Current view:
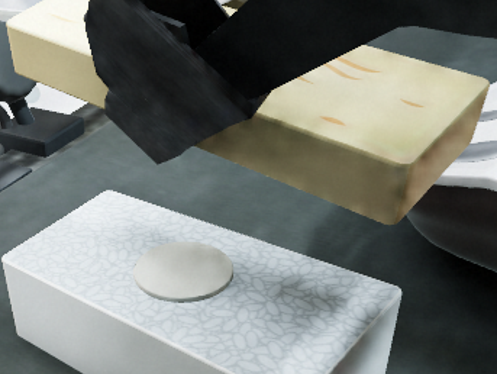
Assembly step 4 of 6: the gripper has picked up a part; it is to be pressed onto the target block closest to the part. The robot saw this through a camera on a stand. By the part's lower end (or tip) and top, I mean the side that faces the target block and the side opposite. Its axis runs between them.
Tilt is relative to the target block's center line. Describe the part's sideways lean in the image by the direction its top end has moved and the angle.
Right, 2°
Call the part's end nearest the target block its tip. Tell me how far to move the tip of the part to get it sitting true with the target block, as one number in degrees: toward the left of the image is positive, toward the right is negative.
-2°
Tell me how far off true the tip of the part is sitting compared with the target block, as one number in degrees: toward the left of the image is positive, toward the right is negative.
2°
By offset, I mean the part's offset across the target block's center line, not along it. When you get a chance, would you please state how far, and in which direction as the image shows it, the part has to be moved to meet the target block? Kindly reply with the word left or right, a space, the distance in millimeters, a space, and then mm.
left 6.0 mm
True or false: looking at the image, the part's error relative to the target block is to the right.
True
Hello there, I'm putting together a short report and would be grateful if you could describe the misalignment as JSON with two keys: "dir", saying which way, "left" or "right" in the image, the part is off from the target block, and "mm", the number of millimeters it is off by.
{"dir": "right", "mm": 6.0}
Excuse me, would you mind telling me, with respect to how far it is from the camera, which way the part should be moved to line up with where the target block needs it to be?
Nearer the camera
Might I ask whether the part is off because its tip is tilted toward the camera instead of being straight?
No
